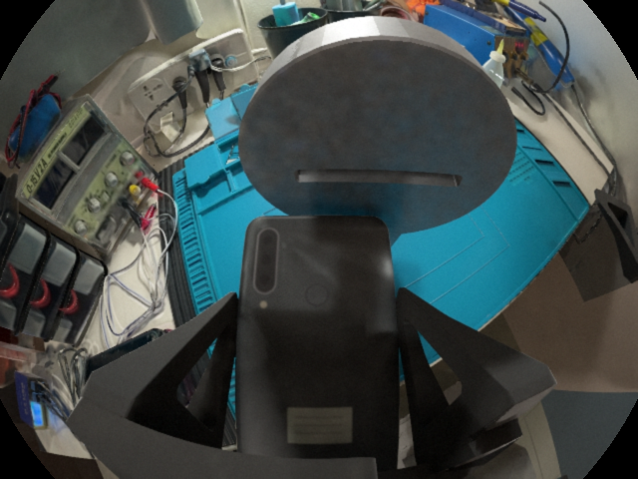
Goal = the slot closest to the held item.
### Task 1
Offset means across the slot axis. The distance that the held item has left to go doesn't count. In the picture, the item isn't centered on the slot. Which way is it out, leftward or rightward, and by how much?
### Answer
Leftward, 30 mm
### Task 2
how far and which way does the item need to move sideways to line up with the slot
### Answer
30 mm right
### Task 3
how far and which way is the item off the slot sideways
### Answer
30 mm left
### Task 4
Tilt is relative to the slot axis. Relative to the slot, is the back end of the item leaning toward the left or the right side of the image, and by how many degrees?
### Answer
Toward the right side, 5 degrees
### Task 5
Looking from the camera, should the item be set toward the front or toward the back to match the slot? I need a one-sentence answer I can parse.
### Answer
It should be set toward the front.
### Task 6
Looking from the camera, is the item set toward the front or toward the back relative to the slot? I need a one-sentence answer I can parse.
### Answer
It is set toward the back.
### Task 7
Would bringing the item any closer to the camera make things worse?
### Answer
No
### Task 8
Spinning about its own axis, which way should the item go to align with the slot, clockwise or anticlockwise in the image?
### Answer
It should go anticlockwise.
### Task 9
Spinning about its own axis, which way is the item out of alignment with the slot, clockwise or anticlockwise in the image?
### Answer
It's out clockwise.
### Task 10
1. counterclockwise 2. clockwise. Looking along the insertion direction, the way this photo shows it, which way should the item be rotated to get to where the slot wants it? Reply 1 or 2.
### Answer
1
